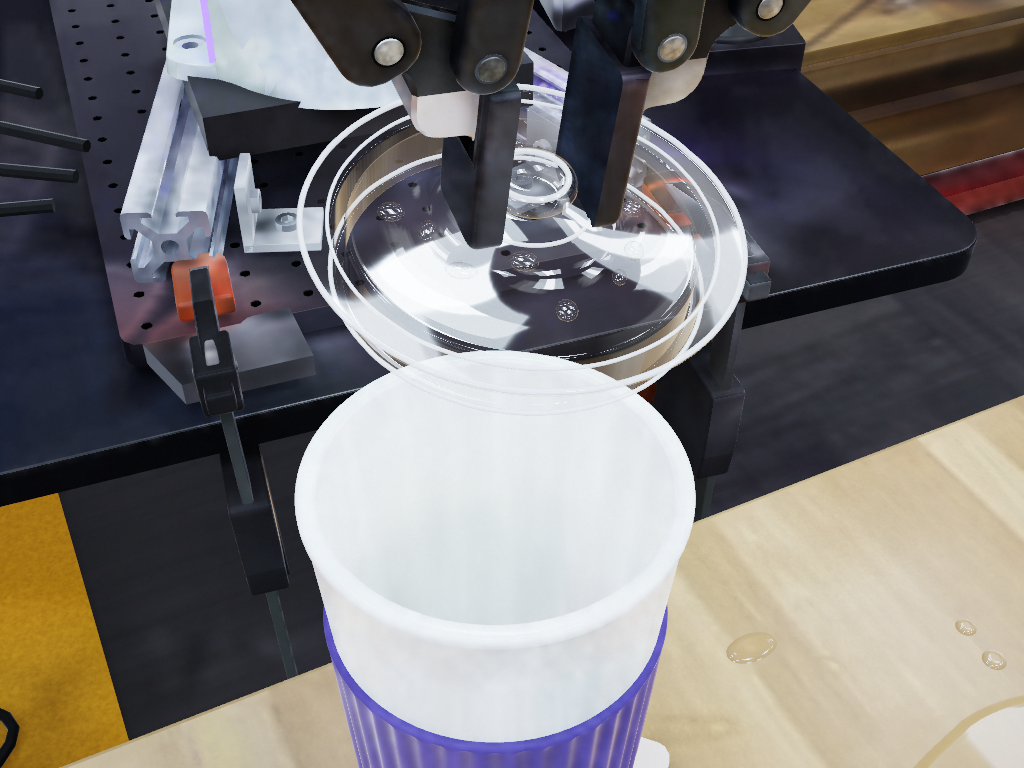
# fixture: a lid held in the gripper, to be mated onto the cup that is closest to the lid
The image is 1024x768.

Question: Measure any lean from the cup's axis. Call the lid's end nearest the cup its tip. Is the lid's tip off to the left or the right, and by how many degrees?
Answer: The left, 5°
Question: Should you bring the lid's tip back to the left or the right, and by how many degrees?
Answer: The right, 5°
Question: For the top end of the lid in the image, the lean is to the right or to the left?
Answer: right
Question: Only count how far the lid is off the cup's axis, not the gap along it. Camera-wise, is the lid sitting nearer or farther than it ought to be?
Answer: farther
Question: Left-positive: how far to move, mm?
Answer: 5 mm
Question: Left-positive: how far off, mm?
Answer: -5 mm
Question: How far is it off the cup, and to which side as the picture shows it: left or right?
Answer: 5 mm to the right
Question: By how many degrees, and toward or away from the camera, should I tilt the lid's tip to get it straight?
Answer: 8 degrees, toward the camera.
